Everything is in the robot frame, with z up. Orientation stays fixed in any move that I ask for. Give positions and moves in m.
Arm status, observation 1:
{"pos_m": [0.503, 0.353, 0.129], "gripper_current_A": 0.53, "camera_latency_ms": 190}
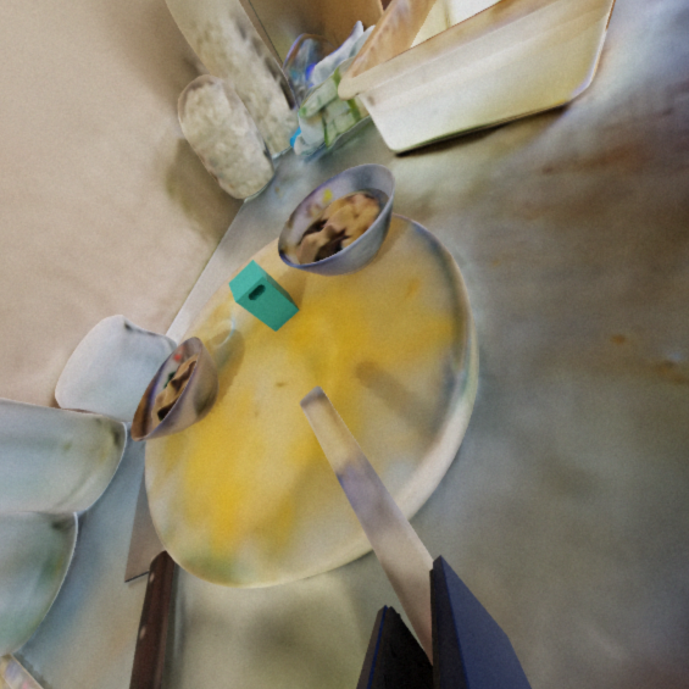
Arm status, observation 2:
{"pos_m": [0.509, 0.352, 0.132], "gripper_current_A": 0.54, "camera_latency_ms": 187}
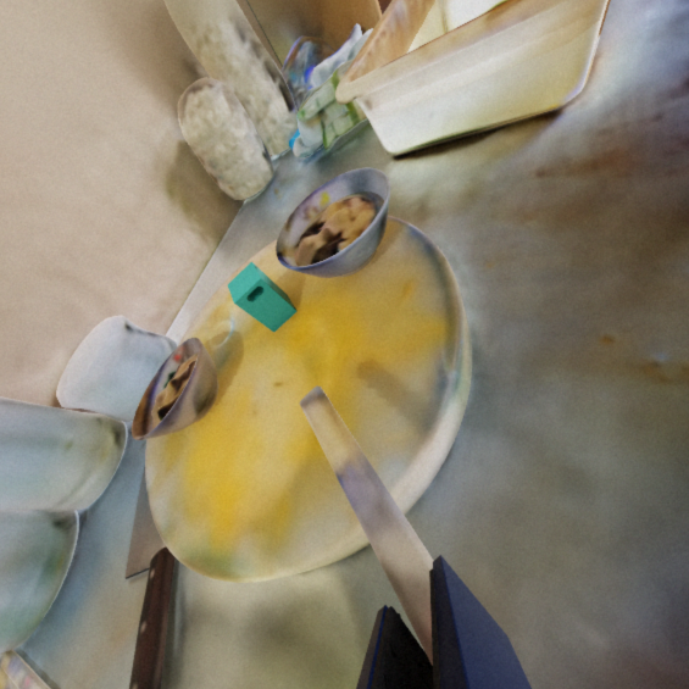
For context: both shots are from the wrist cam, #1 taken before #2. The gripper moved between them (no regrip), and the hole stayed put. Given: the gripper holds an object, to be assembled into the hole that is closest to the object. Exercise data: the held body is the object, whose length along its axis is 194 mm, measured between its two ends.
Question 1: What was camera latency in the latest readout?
187 ms

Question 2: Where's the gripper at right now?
[0.509, 0.352, 0.132]
